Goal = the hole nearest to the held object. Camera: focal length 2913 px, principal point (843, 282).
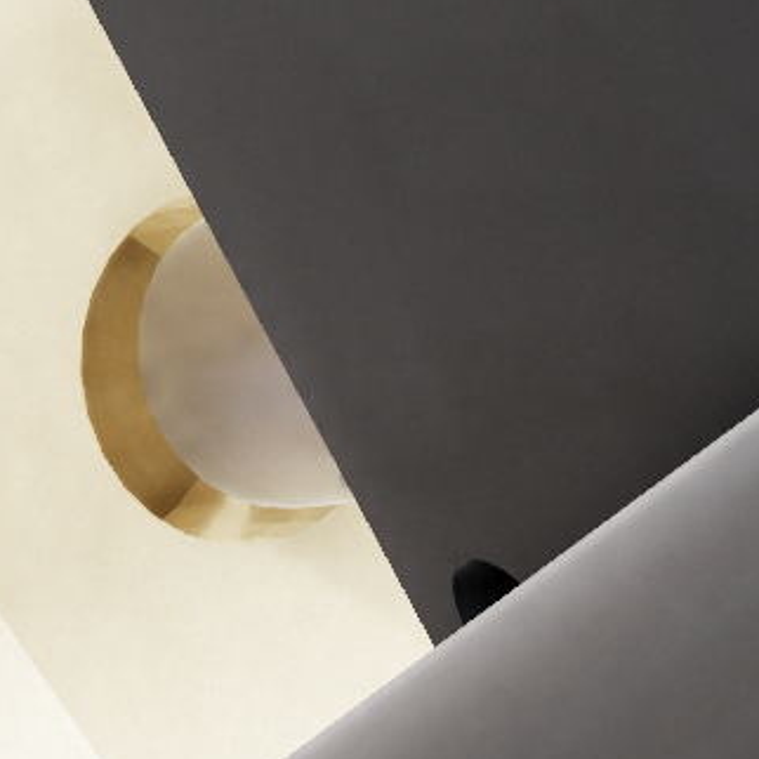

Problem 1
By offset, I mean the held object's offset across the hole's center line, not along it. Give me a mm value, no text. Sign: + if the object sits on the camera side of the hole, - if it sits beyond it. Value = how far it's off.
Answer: -1.7

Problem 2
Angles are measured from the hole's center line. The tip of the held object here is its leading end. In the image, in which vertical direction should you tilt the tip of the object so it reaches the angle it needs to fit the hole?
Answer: Up
